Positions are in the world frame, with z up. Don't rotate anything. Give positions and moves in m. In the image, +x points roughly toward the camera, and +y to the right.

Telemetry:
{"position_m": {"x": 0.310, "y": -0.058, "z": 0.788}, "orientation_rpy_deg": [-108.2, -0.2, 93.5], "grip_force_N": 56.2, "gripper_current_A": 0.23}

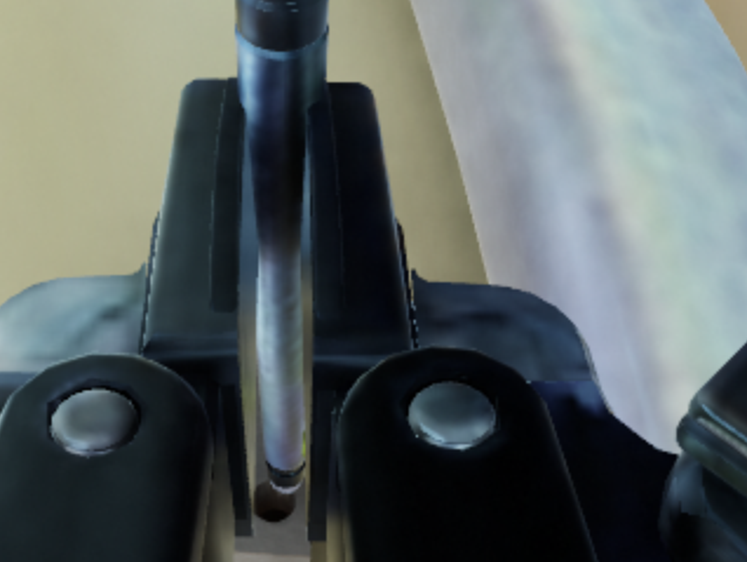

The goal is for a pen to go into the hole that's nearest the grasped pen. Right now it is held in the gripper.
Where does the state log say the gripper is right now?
{"x": 0.310, "y": -0.058, "z": 0.788}
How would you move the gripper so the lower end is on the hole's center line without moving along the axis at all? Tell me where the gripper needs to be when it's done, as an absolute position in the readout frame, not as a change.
{"x": 0.314, "y": -0.060, "z": 0.788}
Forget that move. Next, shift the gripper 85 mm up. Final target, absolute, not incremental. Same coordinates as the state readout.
{"x": 0.310, "y": -0.058, "z": 0.873}
